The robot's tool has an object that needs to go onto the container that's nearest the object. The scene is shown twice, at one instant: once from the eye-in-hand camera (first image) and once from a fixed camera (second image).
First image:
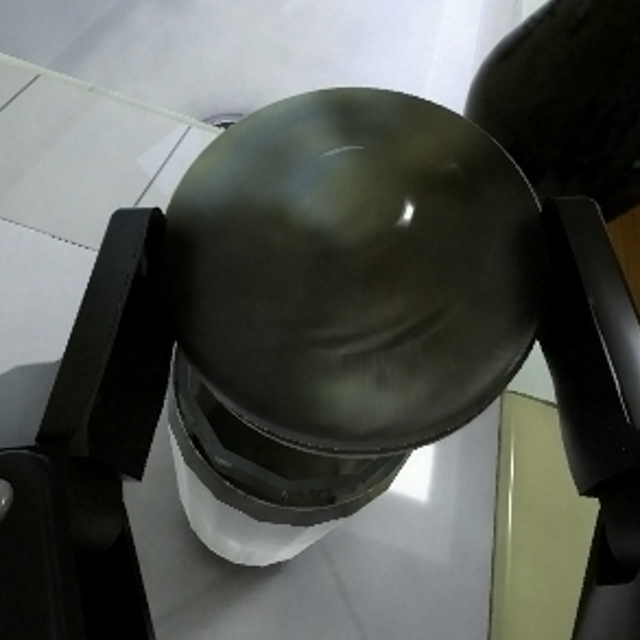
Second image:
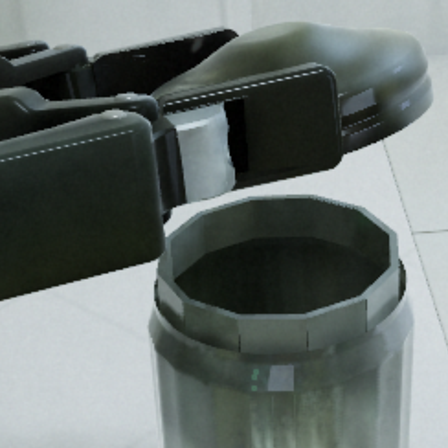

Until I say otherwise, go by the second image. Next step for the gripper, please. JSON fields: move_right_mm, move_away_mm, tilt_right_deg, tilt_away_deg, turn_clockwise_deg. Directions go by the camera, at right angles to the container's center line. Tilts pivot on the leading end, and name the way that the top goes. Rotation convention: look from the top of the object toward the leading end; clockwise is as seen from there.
{"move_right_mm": -3.3, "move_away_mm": 1.3, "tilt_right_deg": 10, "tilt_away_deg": -11, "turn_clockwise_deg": 0}

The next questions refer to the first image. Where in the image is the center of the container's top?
(310, 347)

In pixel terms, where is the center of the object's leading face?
(352, 260)

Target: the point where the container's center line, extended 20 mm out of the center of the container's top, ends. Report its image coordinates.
(325, 308)

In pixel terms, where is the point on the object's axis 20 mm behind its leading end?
(350, 204)

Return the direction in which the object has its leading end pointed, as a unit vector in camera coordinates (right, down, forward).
[0.05, 0.54, 0.84]

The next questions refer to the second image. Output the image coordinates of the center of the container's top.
(276, 251)

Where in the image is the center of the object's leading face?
(287, 127)

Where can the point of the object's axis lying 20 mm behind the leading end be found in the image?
(269, 45)

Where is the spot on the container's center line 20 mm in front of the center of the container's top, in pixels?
(274, 181)

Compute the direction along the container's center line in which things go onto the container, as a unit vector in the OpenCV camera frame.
[0.11, 0.80, 0.58]

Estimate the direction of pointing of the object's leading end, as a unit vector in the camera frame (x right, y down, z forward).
[0.27, 0.88, 0.39]

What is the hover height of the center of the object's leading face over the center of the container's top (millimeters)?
35.0 mm

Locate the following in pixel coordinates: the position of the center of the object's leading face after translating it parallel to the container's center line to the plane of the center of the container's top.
(289, 253)

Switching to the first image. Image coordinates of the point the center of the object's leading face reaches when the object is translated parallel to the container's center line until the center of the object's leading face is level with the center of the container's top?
(320, 337)

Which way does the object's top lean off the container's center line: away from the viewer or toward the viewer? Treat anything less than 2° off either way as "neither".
Toward

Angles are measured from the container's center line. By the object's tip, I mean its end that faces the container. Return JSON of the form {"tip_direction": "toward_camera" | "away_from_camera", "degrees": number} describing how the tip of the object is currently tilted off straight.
{"tip_direction": "away_from_camera", "degrees": 10.5}
